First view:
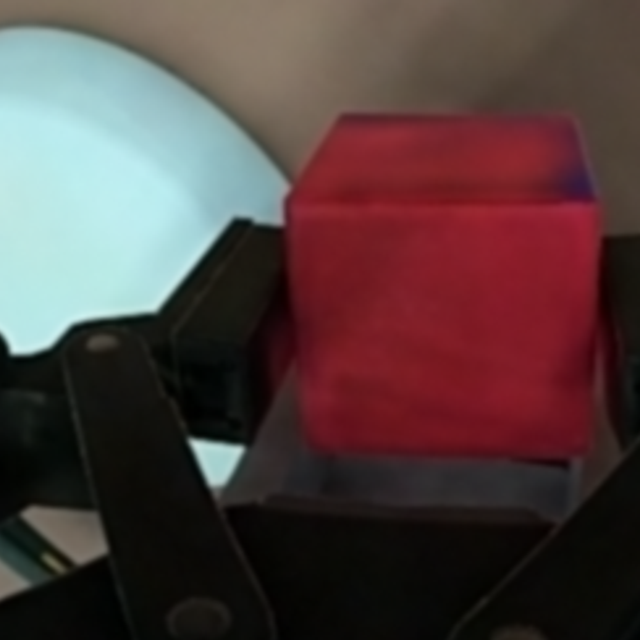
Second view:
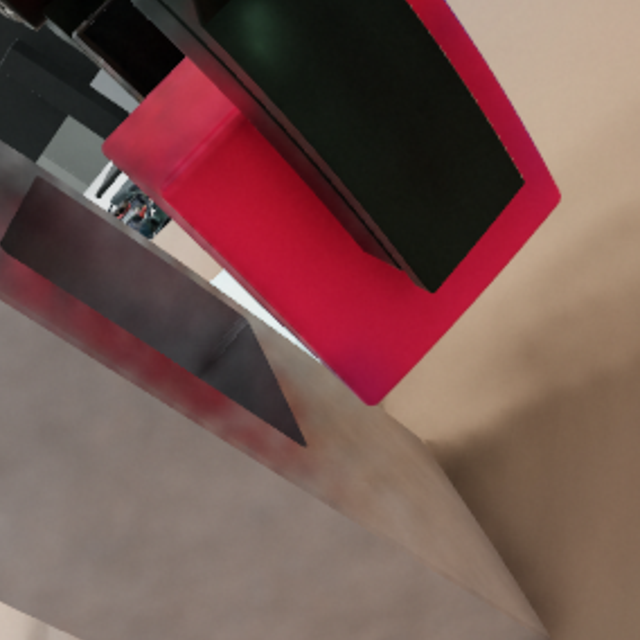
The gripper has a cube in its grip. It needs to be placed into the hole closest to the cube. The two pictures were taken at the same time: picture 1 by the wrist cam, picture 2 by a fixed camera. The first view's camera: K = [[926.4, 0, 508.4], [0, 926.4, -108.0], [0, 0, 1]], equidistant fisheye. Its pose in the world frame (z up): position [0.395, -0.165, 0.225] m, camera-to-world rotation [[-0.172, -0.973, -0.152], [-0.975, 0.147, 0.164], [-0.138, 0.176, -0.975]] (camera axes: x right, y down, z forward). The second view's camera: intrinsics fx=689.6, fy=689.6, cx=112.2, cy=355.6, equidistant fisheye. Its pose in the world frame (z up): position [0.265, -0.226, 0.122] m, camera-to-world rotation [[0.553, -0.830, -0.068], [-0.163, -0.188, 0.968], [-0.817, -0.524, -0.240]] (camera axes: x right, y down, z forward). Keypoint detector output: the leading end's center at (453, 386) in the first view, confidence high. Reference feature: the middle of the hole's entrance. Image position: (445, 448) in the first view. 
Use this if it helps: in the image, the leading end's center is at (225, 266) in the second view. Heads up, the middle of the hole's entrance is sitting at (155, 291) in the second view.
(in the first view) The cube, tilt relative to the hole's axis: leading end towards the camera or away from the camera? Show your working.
Leading end at (453, 386)
30 mm back along its center line: (450, 250)
If it were straight, that would be at (468, 264)
The difference has a component of 14.2 px away from the camera
At about 3.03 px/mm, that's 14.2 / 3.03 = 4.7 mm
Its tail end leans asin(4.7 / 30) = 9° that way, so its leading end points towards the camera
Answer: towards
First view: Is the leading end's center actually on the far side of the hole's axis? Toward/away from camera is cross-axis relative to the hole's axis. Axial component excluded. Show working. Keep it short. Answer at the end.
The first view: leading end at (453, 386), hole at (445, 448)
The second view: leading end at (225, 266), hole at (155, 291)
Let g be the gap along the axis, d the offset away from the first view's camera, and s the offset to the right in the first view
s ≈ 0.2 mm
In the first view it looks 12.5 mm out along the axis: 0.7 g + 0.72 d = 12.5
In the second view it looks 6.8 mm across the axis (right is positive): 0.94 d + 0.35 s = 6.8
Solving: g = 10.5 mm, d = 7.2 mm
Answer: yes
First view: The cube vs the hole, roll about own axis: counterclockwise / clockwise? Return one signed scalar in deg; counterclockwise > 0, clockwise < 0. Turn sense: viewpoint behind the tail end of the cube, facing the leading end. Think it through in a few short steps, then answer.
Across its leading end, its midline runs from (328, 381) to (581, 386)
Matched to the hole, that would run from (331, 374) to (581, 394)
So it's rolled about 7° counterclockwise
Answer: 7
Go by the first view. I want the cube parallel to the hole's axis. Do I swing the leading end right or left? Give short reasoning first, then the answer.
Leading end at (453, 386)
30 mm back along its center line: (450, 250)
If it were straight, that would be at (468, 264)
The difference has a component of 20.0 px left
At about 5.58 px/mm, that's 20.0 / 5.58 = 3.6 mm
Its tail end leans asin(3.6 / 30) = 7° that way, so its leading end points right
Answer: left
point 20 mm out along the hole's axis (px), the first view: (454, 374)
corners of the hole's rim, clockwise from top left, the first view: (350, 340), (588, 383), (570, 575), (268, 514)
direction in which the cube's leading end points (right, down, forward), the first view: [0.00, 1.00, 0.03]
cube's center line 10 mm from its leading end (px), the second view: (265, 224)
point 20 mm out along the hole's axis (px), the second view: (227, 198)
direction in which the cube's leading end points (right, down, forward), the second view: [-0.68, 0.71, 0.18]
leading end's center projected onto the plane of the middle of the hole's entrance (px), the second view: (188, 313)
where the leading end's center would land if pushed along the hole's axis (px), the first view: (449, 423)
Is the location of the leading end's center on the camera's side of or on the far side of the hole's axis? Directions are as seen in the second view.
far side
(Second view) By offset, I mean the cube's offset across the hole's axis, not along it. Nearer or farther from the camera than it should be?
farther
